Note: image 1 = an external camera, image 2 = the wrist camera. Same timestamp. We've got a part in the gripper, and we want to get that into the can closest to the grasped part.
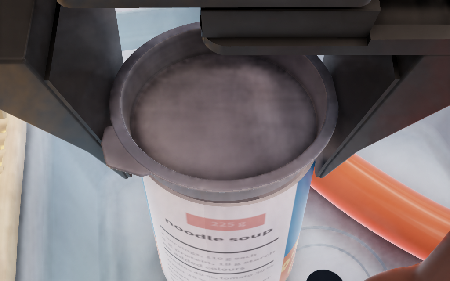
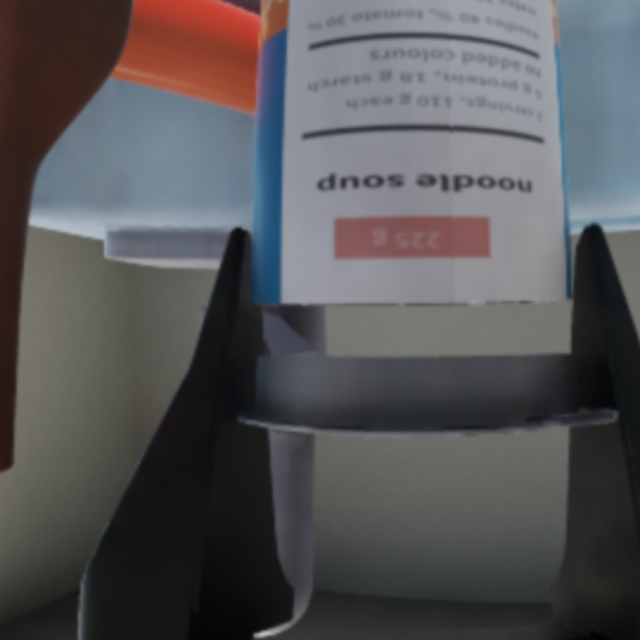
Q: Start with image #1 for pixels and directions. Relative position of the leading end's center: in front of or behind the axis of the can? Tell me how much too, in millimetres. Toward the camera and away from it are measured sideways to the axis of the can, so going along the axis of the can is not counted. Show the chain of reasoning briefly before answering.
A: Image #1: leading end at (223, 118), can at (226, 129)
Image #2: leading end at (416, 359), can at (411, 304)
Let g be the gap along the axis, d the offset away from image #1's camera, and s the offset to the right in image #1
s ≈ -0.8 mm
In image #1 it looks 3.4 mm out along the axis: 0.68 g + 0.73 d = 3.4
In image #2 it looks 10.3 mm out along the axis: 1.0 g + 0.01 d = 10.3
Solving: g = 10.3 mm, d = -5.0 mm
So: In front, 5.0 mm
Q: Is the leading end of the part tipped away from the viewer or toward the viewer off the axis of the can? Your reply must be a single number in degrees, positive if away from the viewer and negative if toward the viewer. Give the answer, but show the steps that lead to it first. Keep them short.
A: Leading end at (223, 118)
10 mm back along its center line: (223, 96)
If it were straight, that would be at (223, 94)
The difference has a component of 2.0 px toward the viewer
At about 2.31 px/mm, that's 2.0 / 2.31 = 0.9 mm
Its back end leans asin(0.9 / 10) = 5° that way, so its leading end points away from the viewer
So: 5
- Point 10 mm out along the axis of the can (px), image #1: (226, 107)
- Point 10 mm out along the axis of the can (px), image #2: (412, 355)
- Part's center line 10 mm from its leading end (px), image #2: (417, 411)
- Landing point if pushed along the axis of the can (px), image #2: (416, 304)
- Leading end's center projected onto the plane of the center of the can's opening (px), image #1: (224, 140)
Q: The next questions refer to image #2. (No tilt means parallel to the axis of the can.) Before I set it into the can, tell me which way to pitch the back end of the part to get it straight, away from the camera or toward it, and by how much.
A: Away from the camera by 5°
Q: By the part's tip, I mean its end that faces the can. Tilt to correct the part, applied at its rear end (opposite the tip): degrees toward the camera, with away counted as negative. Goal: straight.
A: -5°
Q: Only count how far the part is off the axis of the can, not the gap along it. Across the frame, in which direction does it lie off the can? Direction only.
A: right
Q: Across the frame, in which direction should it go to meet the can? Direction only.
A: left
